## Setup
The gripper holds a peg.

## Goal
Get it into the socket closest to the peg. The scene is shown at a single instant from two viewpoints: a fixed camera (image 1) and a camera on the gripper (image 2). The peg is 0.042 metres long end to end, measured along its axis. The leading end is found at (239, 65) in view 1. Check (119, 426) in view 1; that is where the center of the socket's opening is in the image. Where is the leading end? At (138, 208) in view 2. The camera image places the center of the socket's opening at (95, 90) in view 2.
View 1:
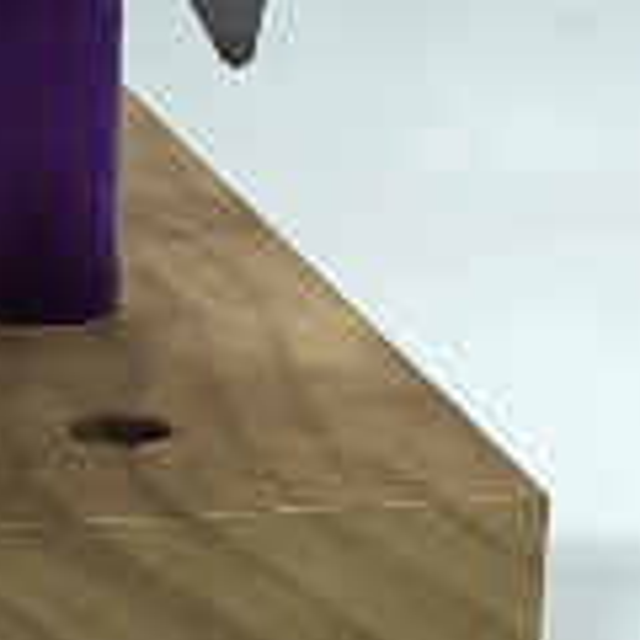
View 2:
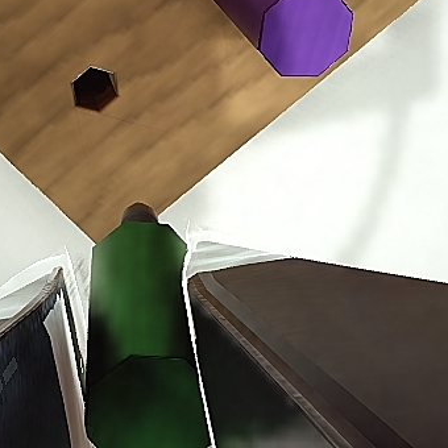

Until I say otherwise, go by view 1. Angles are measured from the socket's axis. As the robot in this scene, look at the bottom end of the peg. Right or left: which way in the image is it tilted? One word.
right

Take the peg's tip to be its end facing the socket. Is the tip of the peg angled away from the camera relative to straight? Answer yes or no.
yes

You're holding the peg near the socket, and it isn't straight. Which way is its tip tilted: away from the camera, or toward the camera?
away
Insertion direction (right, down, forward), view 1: [-0.07, 0.88, 0.48]
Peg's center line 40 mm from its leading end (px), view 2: (151, 401)
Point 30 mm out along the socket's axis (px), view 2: (131, 194)
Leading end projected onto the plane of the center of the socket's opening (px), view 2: (112, 132)
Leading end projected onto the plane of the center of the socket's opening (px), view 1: (236, 434)

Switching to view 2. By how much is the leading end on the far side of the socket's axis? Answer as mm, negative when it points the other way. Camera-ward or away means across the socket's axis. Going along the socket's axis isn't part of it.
7.0

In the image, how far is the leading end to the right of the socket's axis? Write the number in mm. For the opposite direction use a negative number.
0.3
